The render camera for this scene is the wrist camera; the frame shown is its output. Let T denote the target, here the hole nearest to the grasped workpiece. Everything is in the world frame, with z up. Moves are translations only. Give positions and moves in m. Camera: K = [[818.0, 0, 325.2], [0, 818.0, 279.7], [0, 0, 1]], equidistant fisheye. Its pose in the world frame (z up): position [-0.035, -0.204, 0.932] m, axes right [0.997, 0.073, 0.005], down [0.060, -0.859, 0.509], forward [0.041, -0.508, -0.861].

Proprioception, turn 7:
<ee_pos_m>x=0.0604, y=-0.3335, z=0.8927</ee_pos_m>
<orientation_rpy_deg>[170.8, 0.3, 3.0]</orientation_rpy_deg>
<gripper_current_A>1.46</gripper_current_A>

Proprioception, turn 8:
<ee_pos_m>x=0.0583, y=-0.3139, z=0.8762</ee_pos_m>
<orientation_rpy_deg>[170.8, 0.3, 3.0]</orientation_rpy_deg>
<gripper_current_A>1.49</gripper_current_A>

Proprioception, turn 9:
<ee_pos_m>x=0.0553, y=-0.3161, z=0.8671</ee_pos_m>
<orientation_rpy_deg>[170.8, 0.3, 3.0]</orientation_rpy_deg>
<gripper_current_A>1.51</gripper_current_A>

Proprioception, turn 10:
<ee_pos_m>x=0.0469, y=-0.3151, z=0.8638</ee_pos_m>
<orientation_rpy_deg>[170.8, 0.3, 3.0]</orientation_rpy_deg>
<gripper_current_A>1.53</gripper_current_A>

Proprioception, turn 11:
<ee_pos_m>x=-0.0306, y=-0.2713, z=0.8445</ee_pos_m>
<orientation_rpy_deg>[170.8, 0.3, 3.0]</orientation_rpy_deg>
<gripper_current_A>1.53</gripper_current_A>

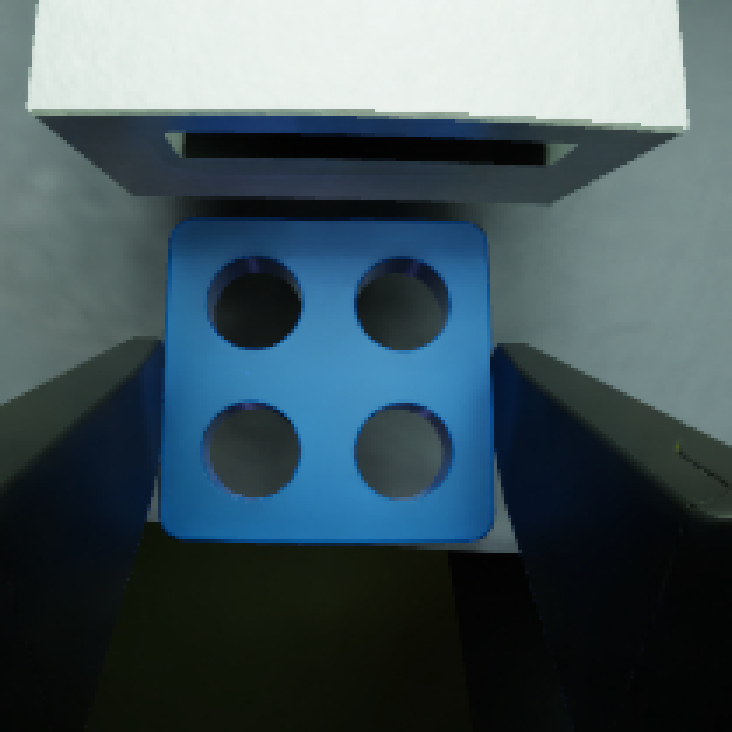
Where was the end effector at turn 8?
x=0.0583, y=-0.3139, z=0.8762
